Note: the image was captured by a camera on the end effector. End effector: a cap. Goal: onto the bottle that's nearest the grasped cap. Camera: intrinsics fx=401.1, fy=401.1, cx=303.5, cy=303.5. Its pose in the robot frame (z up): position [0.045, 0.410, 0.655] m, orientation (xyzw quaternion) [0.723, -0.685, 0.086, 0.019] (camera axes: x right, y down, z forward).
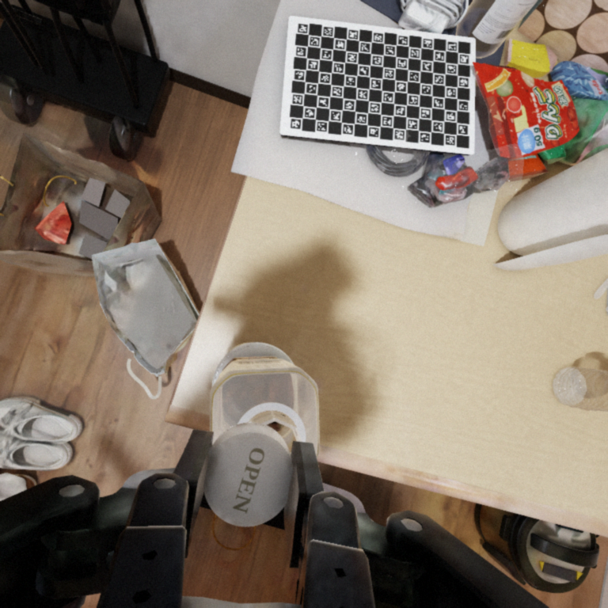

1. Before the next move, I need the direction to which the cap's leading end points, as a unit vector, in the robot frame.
[-0.06, -0.02, -1.00]
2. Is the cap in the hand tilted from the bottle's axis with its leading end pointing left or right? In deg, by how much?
right, 1°
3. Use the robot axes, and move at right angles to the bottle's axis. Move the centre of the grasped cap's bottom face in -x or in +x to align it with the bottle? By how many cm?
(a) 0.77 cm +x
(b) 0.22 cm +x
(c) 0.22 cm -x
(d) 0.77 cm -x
b
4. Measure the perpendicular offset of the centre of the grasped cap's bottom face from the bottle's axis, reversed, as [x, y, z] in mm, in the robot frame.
[2.2, -9.9, 0.0]
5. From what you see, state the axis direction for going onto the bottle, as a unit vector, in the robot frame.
[0.00, 0.00, -1.00]
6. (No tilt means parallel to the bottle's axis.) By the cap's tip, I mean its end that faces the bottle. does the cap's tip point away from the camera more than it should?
yes
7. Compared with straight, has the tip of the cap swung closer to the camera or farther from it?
farther
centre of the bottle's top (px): (273, 450)
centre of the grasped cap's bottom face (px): (249, 464)
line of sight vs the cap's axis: 13°
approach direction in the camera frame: [-0.15, 0.09, 0.98]
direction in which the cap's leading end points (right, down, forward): [-0.13, 0.15, 0.98]
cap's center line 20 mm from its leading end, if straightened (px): (250, 483)
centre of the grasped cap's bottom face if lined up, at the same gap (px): (275, 458)
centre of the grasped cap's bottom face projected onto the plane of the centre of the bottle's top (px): (248, 455)
